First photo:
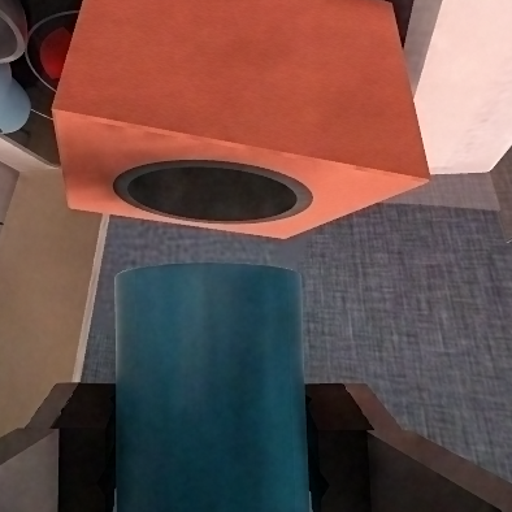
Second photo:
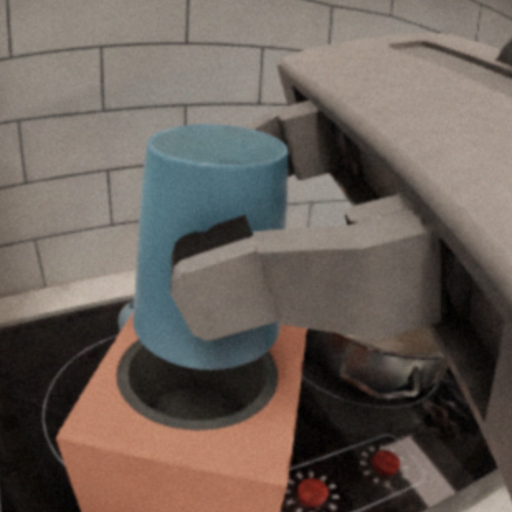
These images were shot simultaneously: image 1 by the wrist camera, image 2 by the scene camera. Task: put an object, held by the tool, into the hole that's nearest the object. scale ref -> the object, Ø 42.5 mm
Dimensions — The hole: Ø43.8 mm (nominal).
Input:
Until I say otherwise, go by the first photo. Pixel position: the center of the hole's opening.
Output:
[210, 199]

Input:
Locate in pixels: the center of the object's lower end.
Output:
[207, 277]

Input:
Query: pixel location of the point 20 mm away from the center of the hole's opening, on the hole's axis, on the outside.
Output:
[205, 279]

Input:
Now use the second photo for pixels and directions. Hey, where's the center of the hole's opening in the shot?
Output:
[197, 369]

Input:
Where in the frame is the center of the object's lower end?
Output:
[206, 317]

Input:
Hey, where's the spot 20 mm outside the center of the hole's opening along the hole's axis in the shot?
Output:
[198, 317]

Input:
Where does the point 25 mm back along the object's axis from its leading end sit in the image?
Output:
[211, 242]

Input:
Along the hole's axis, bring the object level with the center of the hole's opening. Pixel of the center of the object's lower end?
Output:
[205, 369]

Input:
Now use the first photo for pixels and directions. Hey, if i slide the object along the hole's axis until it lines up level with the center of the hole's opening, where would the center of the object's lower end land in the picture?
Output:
[211, 196]

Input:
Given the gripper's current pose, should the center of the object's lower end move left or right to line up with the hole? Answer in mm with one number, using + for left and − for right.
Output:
0.2

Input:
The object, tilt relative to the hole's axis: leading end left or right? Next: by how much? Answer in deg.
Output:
Left, 5°

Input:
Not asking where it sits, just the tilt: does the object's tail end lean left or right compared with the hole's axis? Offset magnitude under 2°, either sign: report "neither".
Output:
Right

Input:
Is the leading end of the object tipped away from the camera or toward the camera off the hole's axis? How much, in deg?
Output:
Away, 1°

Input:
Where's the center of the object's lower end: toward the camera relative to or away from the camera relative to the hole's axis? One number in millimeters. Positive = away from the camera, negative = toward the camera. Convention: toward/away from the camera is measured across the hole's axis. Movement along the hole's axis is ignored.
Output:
-2.5

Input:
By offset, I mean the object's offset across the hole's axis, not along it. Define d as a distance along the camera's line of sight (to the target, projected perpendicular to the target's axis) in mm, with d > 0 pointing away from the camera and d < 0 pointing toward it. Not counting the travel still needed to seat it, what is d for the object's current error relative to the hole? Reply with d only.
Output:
-2.5
